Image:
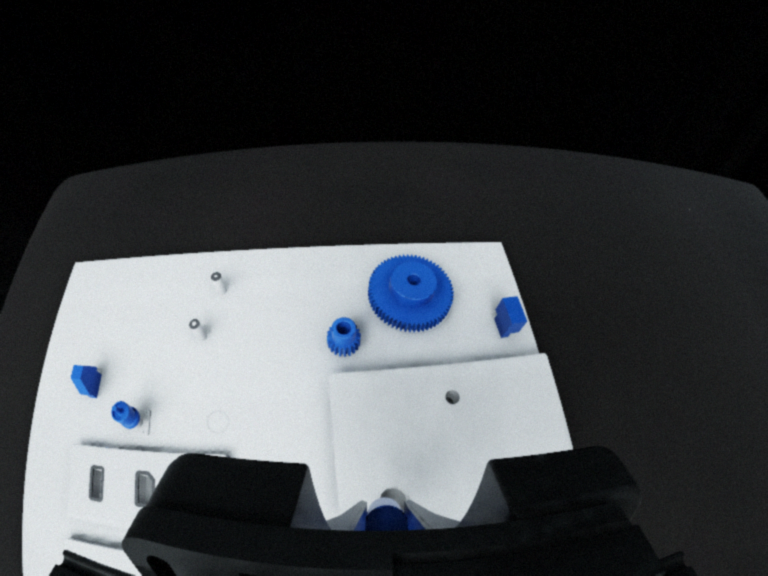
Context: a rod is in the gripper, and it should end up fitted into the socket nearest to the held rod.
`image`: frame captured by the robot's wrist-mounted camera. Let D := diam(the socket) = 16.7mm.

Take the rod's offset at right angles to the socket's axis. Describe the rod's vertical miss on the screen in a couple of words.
Too far down

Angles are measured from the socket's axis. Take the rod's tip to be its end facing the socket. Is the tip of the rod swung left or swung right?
It's swung right.

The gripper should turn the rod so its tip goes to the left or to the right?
So the tip goes to the left.

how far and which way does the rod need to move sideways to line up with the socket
9 mm right

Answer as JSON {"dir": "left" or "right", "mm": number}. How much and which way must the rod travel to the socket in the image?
{"dir": "right", "mm": 9}

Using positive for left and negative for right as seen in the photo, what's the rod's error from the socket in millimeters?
+9 mm

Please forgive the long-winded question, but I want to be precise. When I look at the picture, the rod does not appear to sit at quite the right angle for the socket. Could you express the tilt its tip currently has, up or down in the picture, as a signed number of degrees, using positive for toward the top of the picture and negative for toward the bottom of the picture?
+7°
